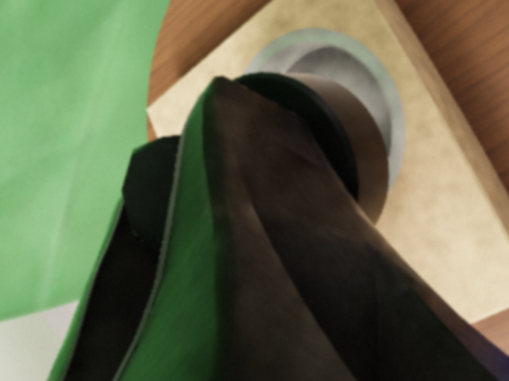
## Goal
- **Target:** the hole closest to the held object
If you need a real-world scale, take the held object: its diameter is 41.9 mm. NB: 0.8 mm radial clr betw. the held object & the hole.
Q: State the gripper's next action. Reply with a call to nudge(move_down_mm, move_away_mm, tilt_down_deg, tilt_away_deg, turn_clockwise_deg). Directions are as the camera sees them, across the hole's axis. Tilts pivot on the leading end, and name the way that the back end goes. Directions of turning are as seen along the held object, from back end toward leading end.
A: nudge(-8.5, 4.0, -1, 0, 0)

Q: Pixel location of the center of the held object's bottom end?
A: [302, 168]

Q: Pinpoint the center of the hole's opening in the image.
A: [309, 130]

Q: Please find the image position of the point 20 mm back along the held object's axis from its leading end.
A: [246, 181]

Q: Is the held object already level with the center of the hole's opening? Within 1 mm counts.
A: no

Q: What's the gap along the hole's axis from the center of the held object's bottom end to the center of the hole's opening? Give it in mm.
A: 12 mm

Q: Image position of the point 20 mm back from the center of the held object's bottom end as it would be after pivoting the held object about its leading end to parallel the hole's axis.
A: [246, 180]

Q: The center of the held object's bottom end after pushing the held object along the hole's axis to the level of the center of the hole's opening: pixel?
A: [329, 162]
